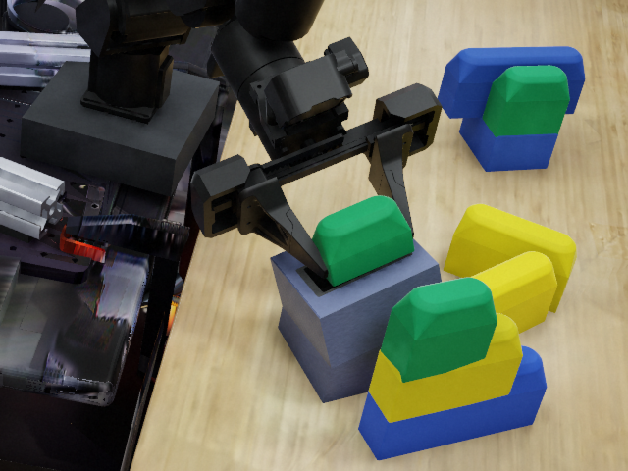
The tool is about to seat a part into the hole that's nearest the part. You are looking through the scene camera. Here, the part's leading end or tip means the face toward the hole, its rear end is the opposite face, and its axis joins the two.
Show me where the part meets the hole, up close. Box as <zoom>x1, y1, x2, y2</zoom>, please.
<zoom>230, 120, 480, 370</zoom>
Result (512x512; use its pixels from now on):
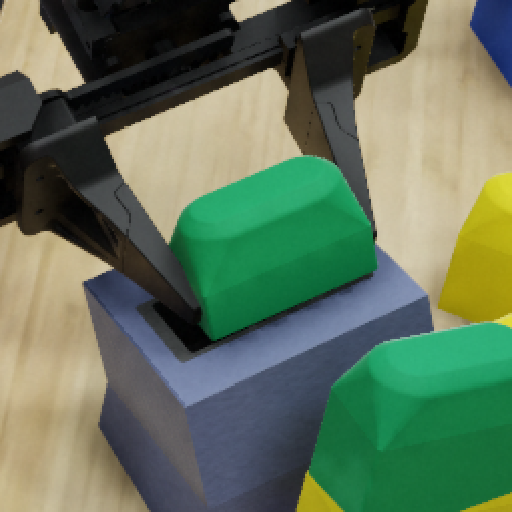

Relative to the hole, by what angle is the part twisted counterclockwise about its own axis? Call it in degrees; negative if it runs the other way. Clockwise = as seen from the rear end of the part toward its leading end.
-1

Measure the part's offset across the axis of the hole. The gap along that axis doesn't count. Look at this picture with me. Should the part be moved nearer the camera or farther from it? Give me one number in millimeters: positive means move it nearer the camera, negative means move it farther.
-2.1 mm

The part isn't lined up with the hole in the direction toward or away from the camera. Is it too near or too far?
Too near
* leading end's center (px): [276, 282]
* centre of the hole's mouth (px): [254, 291]
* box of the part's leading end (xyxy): [173, 225, 380, 342]
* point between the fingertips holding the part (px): [290, 279]
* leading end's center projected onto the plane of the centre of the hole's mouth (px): [277, 290]
